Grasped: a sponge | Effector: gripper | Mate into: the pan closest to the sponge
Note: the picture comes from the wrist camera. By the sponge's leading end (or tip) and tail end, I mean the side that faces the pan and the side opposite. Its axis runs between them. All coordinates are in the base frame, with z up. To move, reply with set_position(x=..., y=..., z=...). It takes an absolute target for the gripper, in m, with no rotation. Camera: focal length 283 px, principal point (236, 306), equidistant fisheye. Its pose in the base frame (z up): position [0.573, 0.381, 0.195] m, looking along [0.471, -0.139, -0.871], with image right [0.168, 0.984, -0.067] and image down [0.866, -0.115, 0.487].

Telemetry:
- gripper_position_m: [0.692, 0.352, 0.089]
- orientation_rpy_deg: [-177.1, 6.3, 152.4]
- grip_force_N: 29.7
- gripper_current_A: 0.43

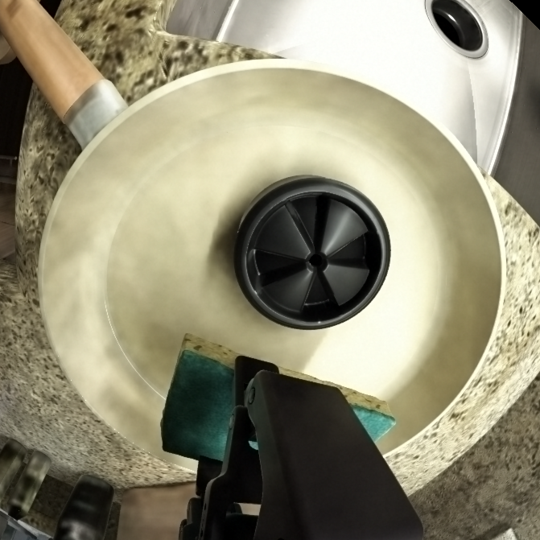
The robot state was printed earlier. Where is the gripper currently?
[0.692, 0.352, 0.089]
